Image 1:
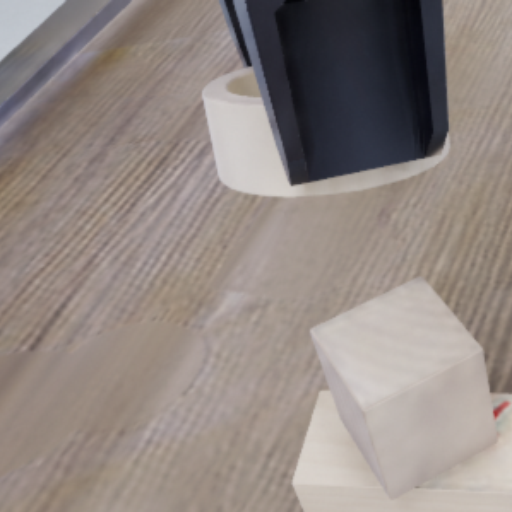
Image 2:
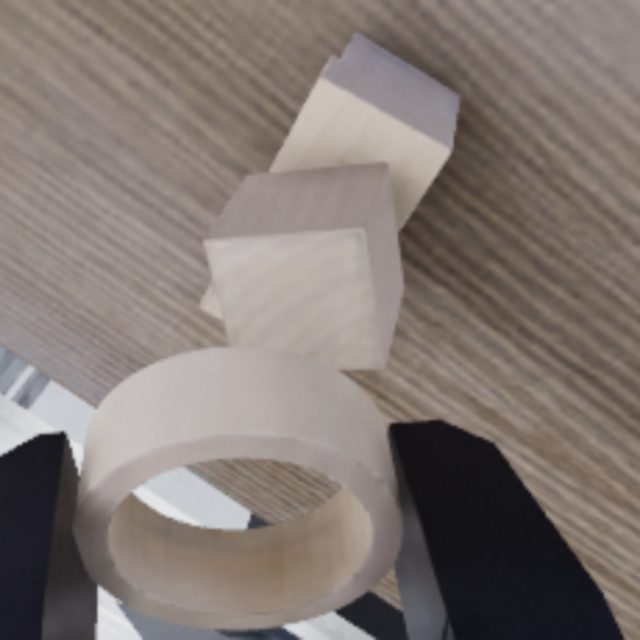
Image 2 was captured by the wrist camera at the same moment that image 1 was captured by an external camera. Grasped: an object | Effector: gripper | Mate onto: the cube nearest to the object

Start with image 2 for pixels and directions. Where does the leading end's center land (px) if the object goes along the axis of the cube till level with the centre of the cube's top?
(302, 297)
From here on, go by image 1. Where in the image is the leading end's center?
(335, 158)
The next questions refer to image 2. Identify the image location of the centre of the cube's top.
(294, 306)
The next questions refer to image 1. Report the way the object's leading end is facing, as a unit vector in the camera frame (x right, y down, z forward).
[0.10, 0.89, 0.44]
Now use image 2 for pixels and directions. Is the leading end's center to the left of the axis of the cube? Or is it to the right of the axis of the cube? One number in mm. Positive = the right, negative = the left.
1
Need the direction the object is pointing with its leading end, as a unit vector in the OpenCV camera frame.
[-0.02, -0.70, 0.71]
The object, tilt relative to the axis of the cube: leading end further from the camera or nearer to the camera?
Nearer
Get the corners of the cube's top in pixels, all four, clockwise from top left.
(200, 239), (368, 227), (385, 371), (232, 374)
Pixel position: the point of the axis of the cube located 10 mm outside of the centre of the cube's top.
(282, 335)
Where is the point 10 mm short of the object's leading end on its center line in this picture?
(239, 514)
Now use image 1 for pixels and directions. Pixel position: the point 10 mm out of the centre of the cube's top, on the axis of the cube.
(385, 303)
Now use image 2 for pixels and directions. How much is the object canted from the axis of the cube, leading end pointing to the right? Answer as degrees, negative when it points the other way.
-17.9
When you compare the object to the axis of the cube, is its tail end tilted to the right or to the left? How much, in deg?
17.9° right
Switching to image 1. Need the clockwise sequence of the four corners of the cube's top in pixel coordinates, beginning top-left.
(306, 326), (421, 272), (487, 349), (361, 412)
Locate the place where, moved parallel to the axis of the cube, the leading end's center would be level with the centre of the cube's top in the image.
(382, 337)
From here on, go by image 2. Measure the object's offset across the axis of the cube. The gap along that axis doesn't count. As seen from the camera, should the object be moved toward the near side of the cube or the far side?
far
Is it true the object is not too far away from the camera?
Yes
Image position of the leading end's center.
(237, 457)
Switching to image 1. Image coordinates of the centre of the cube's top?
(393, 337)
